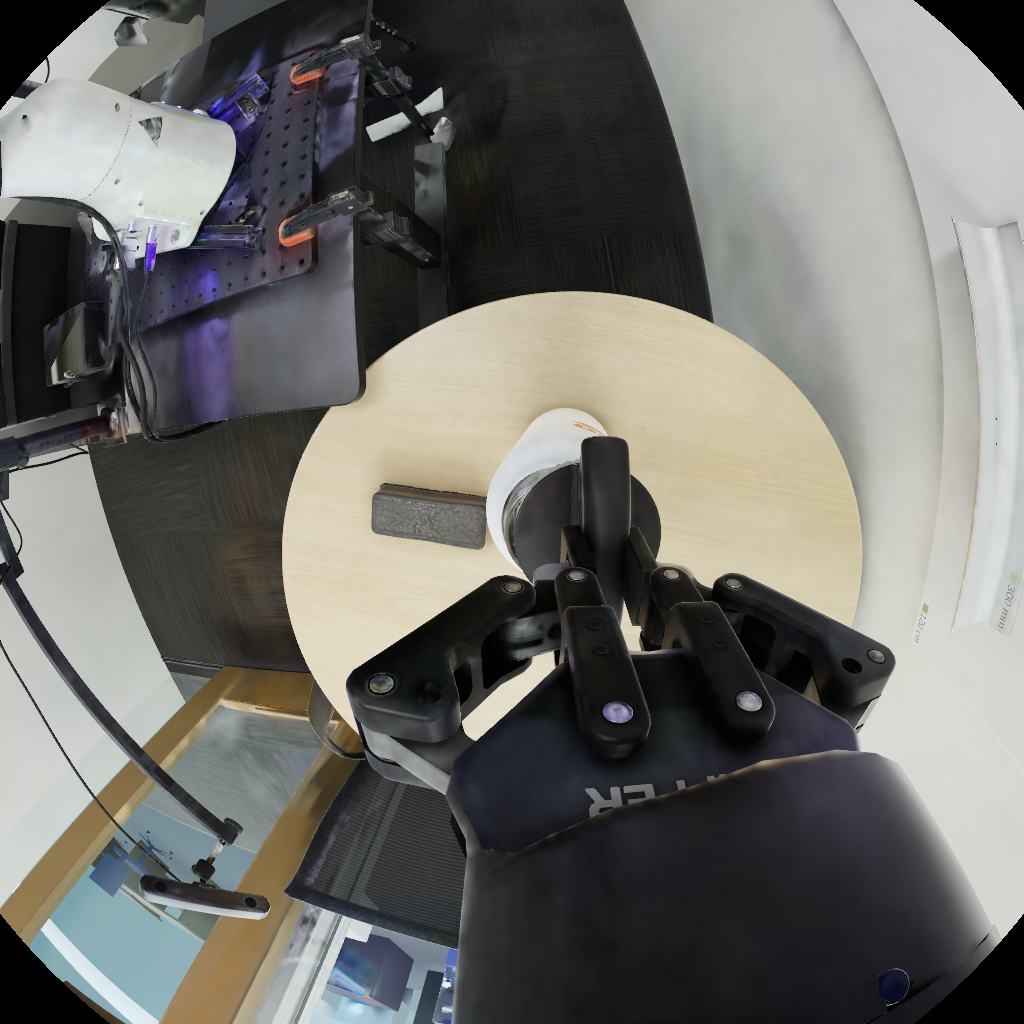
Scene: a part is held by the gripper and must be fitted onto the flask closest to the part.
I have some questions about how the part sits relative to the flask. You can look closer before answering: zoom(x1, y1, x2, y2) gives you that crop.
zoom(500, 400, 760, 660)
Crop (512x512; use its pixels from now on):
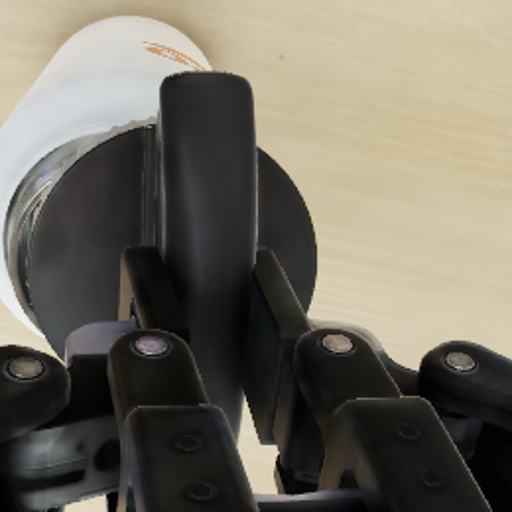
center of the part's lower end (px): [165, 251]
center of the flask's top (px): [118, 265]
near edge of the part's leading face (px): [163, 114]
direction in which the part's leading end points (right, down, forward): [0.03, -0.19, 0.98]
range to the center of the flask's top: 22.9 cm
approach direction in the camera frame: [0.13, -0.31, 0.94]
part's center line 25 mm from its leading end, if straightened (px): [167, 290]

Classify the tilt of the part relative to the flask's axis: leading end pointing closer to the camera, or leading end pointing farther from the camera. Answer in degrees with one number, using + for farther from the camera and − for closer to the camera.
7

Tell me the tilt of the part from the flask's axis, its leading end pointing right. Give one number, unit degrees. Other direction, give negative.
-5

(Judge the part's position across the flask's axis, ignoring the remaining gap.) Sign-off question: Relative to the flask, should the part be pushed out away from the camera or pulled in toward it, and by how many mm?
Out away from the camera, 5.9 mm

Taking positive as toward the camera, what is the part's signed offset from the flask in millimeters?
+5.9 mm
